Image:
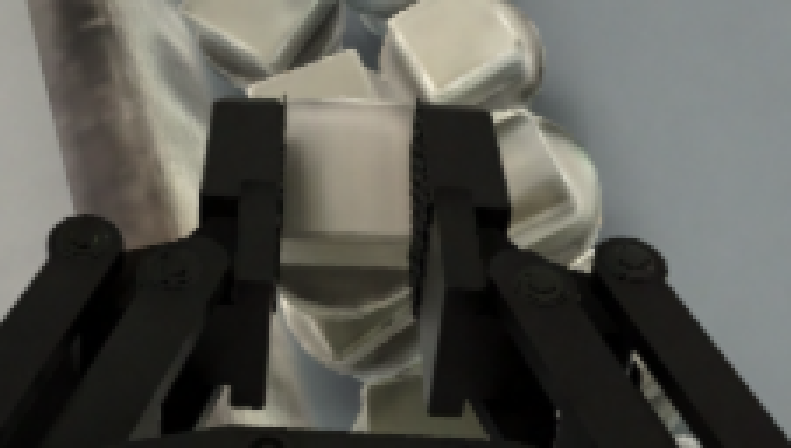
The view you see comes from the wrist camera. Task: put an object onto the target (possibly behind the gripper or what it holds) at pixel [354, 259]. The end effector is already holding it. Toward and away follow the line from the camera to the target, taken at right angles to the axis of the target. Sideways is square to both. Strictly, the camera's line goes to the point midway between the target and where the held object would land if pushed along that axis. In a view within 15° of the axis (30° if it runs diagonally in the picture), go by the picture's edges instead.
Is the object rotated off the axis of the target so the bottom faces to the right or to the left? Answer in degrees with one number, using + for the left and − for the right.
11
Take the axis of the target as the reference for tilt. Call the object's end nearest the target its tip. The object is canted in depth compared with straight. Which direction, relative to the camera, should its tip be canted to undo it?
Toward the camera
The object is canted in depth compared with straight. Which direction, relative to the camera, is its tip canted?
Away from the camera
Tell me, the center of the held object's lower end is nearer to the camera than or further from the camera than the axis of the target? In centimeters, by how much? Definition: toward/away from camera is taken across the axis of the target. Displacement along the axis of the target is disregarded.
0.4 cm nearer
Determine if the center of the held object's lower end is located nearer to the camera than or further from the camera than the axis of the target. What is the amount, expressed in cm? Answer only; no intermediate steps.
0.4 cm nearer
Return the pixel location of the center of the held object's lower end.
(334, 249)
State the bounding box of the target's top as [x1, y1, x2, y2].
[256, 163, 456, 363]
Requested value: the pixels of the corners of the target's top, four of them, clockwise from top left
(256, 244), (373, 163), (456, 275), (334, 363)
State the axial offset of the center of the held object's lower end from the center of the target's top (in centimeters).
1.5
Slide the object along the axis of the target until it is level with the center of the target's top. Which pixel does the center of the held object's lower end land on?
(353, 289)
